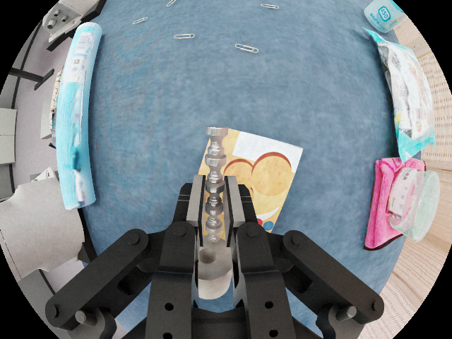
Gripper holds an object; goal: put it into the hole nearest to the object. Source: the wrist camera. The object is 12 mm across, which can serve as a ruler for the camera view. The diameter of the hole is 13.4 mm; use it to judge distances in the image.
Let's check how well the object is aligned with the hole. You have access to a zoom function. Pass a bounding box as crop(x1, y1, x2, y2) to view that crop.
crop(150, 170, 260, 280)
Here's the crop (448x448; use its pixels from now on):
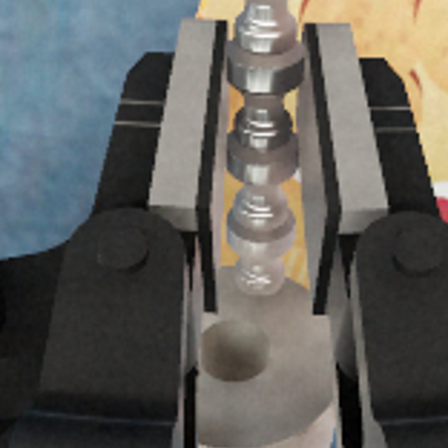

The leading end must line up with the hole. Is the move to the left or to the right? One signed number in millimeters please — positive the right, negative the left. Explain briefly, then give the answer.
Leading end at (259, 281), hole at (233, 350)
Gap along the axis ≈ 4.2 mm
Pushed straight in, it lands at (259, 295)
Its miss has a component of 26.4 px to the right
Scale that way ≈ 5.49 px/mm
Offset = 26.4 / 5.49 = 4.8 mm
Final answer: -4.8

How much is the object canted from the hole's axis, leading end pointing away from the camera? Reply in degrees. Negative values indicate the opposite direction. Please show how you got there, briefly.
Leading end at (259, 281)
50 mm back along its center line: (265, 40)
If it were straight, that would be at (264, 56)
The difference has a component of 17.4 px further from the camera
At about 3.89 px/mm, that's 17.4 / 3.89 = 4.5 mm
Its back end leans asin(4.5 / 50) = 5° that way, so its leading end points nearer to the camera
Final answer: -5

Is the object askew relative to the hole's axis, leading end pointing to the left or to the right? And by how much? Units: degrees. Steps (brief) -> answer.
Leading end at (259, 281)
50 mm back along its center line: (265, 40)
If it were straight, that would be at (264, 56)
The difference has a component of 1.6 px to the right
At about 7.11 px/mm, that's 1.6 / 7.11 = 0.2 mm
Its back end leans asin(0.2 / 50) = 0° that way
Final answer: 0 degrees

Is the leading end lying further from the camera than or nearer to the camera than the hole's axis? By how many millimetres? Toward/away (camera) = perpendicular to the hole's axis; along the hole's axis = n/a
12.5 mm further

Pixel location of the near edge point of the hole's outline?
(233, 382)

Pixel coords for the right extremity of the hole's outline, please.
(272, 349)

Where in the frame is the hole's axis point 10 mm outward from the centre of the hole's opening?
(232, 319)

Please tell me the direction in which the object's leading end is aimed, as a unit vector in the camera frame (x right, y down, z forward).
[-0.06, 0.92, 0.39]

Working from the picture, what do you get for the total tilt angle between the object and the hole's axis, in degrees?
5
